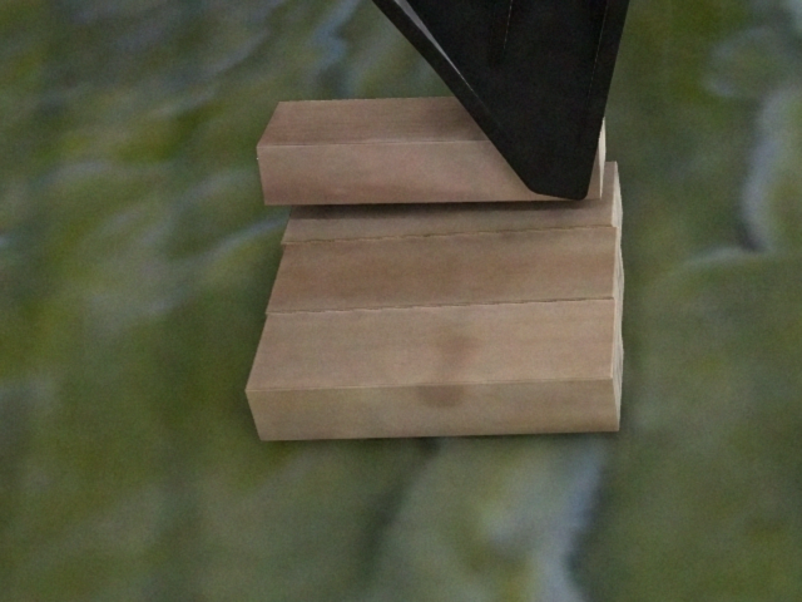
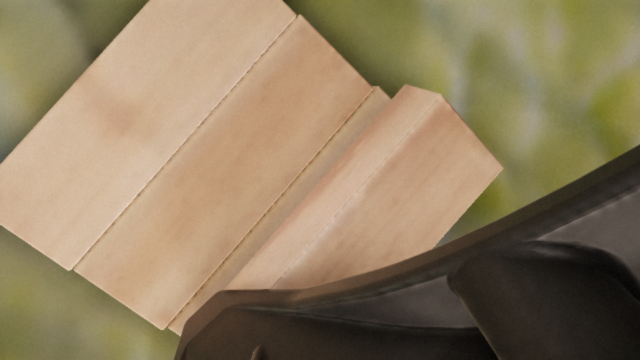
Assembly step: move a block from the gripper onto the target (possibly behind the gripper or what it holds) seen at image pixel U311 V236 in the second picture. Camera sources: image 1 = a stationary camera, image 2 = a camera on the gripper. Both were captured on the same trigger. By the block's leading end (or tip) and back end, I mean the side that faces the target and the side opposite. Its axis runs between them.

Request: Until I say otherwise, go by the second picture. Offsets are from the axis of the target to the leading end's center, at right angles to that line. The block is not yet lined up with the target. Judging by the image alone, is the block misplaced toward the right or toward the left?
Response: Toward the right
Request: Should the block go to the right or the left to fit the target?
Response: It should go to the left.
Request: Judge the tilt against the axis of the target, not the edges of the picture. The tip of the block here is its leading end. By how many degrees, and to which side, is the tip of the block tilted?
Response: 4.9° to the left
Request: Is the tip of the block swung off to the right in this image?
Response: No.
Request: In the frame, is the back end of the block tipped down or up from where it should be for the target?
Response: down
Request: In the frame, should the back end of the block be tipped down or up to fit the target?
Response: up
